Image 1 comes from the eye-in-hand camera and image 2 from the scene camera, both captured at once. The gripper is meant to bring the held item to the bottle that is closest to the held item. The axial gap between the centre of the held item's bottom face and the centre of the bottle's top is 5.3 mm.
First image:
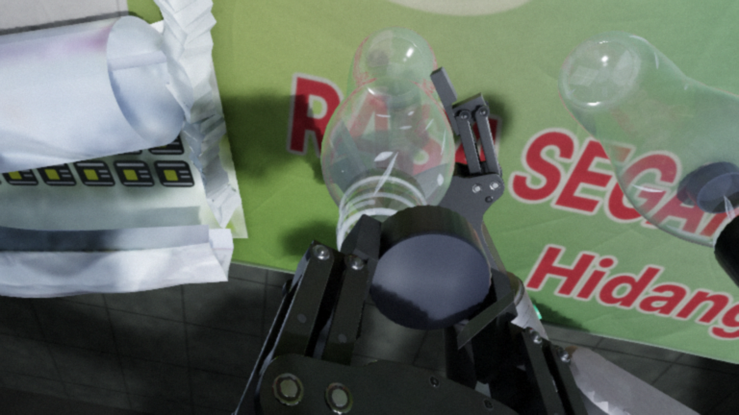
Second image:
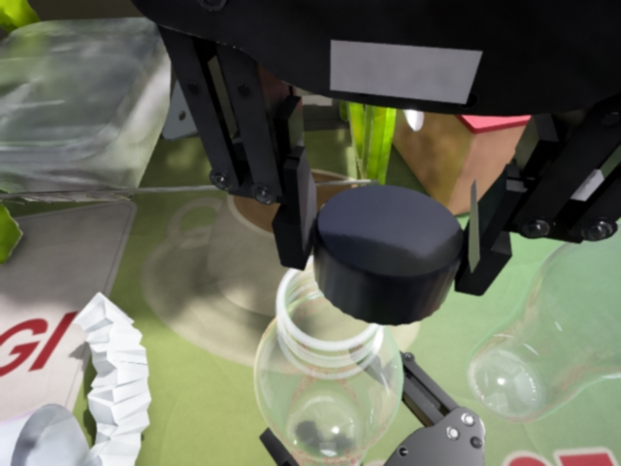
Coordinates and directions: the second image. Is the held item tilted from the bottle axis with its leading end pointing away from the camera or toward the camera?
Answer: Toward
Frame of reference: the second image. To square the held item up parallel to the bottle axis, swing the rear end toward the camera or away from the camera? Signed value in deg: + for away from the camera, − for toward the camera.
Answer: -10
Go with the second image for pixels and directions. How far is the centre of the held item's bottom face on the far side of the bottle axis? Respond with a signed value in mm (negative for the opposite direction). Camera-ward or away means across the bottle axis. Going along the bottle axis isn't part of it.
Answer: 8.2
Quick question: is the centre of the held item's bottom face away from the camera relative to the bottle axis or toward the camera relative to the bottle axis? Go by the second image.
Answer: Away
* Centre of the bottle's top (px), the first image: (380, 246)
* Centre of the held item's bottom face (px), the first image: (423, 254)
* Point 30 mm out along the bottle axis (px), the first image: (374, 308)
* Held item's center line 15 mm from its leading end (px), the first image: (428, 279)
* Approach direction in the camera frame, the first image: [0.08, -0.58, 0.81]
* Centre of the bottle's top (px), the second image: (330, 295)
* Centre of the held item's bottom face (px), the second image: (379, 269)
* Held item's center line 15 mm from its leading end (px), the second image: (387, 231)
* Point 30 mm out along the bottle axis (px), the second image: (332, 231)
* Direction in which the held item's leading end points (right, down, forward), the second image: [-0.01, 0.76, 0.65]
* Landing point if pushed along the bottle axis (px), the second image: (377, 278)
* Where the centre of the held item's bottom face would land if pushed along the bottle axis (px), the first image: (423, 245)
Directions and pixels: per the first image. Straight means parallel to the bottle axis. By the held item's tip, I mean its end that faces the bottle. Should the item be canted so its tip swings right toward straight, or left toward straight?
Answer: Right
